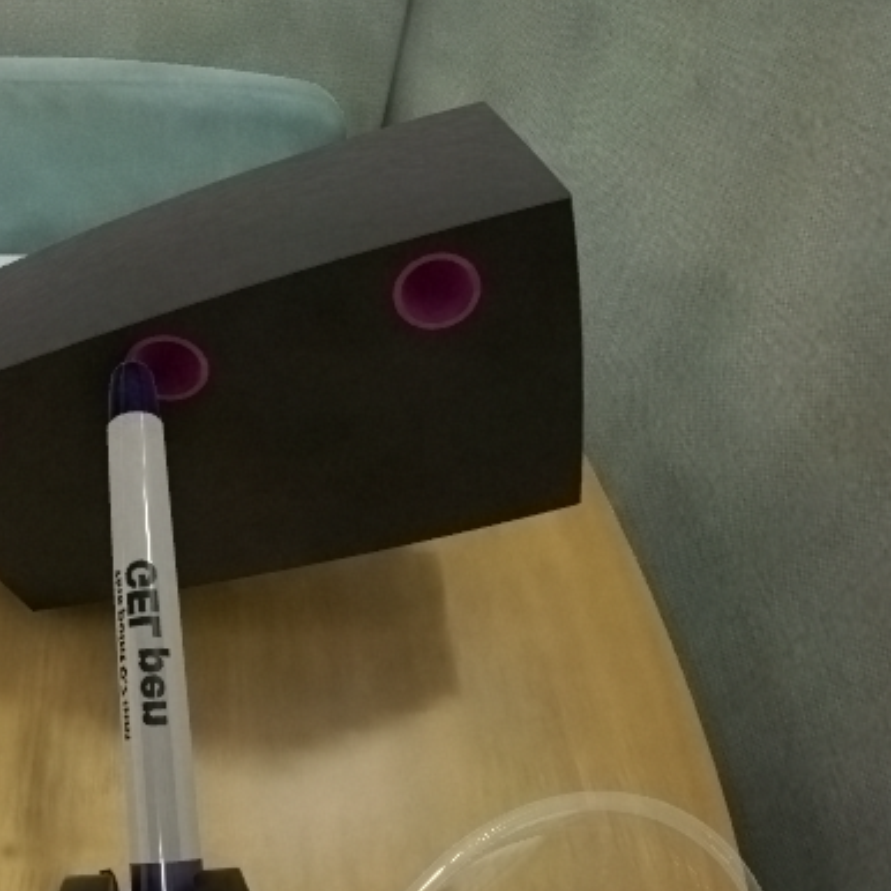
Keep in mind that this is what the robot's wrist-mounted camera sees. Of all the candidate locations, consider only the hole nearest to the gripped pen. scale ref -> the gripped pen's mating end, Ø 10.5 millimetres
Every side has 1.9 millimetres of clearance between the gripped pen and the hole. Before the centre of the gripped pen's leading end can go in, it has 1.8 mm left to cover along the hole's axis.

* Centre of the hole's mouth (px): (166,369)
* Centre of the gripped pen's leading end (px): (131,368)
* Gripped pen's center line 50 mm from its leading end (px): (145,608)
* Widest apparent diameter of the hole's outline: 71 px
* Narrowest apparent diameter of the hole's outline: 54 px
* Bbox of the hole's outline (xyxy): [131, 341, 201, 395]
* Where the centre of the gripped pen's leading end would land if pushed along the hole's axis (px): (132,362)
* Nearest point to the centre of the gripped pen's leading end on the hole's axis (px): (165,375)

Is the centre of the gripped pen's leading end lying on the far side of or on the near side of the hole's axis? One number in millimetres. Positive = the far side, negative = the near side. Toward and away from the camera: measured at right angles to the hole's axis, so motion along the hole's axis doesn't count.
-0.2

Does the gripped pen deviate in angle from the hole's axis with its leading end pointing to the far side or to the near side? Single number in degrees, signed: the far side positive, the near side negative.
-10

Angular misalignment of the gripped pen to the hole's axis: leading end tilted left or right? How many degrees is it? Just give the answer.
Left, 11 degrees

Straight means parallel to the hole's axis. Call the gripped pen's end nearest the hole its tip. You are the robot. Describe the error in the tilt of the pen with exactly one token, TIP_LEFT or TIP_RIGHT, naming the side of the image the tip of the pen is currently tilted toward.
TIP_LEFT

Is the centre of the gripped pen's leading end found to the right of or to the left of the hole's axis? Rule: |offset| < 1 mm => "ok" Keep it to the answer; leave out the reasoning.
Left

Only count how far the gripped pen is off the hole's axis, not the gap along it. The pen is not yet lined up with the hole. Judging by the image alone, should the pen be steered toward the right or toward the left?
Toward the right
